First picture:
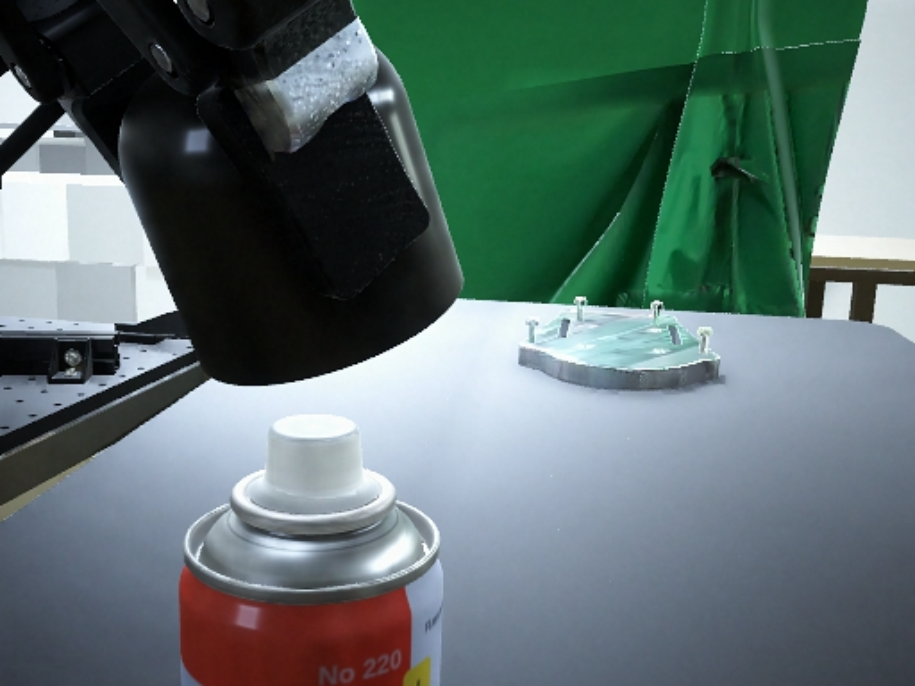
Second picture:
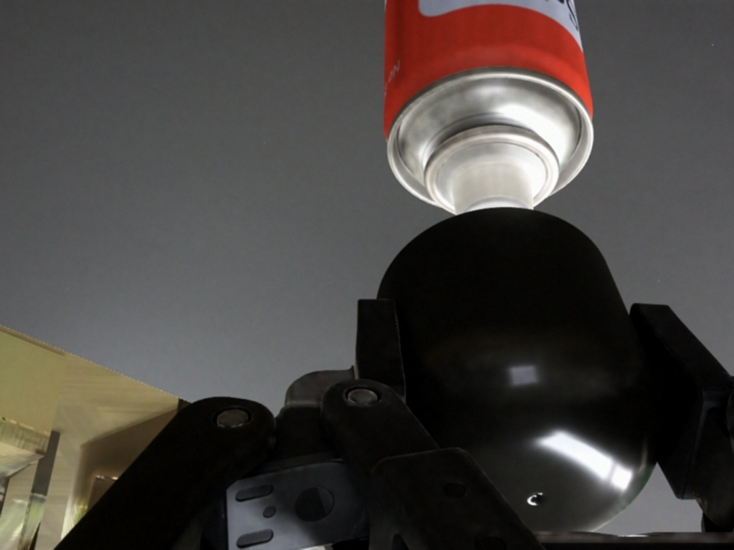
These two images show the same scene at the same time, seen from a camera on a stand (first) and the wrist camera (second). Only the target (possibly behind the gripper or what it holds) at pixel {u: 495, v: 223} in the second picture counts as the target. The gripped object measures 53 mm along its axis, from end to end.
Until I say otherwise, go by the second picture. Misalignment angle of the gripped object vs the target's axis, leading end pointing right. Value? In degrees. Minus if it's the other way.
-5
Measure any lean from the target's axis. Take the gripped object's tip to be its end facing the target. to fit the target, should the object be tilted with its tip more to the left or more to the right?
right
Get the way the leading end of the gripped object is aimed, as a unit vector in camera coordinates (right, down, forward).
[-0.01, -0.57, 0.82]
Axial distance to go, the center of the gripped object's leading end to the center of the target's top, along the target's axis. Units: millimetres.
21.7 mm
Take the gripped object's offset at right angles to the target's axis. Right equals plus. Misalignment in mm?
-1.9 mm
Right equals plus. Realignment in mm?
1.9 mm
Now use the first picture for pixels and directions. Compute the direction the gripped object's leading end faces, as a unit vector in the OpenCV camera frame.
[0.27, 0.87, 0.41]
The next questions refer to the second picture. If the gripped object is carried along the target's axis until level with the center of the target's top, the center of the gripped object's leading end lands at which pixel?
[487, 230]
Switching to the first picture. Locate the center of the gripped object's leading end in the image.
[332, 315]
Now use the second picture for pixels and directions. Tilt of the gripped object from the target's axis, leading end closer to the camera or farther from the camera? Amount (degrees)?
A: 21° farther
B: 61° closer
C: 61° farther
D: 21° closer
A
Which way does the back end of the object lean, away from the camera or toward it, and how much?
Toward the camera, 21 degrees.
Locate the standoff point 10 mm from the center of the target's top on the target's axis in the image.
[497, 258]
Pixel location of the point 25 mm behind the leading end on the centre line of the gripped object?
[511, 385]
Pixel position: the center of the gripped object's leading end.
[493, 309]
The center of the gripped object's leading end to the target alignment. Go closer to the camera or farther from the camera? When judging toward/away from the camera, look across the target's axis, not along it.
closer
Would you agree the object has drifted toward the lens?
No
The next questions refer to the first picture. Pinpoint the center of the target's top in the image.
[314, 425]
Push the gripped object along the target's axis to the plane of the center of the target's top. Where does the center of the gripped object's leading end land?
[331, 425]
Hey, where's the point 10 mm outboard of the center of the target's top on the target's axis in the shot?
[314, 375]
